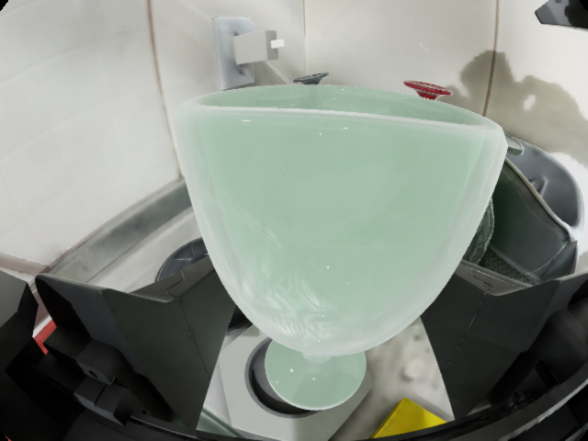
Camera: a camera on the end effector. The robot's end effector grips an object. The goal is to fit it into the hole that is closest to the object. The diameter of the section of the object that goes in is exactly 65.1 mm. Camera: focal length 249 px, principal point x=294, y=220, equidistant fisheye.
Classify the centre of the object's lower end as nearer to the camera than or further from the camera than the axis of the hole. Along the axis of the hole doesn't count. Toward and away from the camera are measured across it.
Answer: nearer
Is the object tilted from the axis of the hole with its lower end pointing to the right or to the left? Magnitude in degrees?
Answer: 1° left
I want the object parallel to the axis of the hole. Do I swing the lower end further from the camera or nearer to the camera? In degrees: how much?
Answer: 5° further
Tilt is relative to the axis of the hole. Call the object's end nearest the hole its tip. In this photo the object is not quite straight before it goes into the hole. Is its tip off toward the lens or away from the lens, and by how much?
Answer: Toward the lens, 5°
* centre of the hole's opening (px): x=292, y=372
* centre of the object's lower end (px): x=315, y=363
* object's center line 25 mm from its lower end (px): x=318, y=347
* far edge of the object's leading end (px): x=313, y=323
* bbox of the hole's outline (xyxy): [248, 334, 337, 414]
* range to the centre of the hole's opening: 20.2 cm
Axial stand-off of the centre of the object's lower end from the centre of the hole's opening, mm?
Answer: Hard to tell at this size: roughly 23 to 44 mm. A closer look would settle it.
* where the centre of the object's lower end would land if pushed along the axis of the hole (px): x=313, y=375
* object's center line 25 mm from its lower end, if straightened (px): x=317, y=350
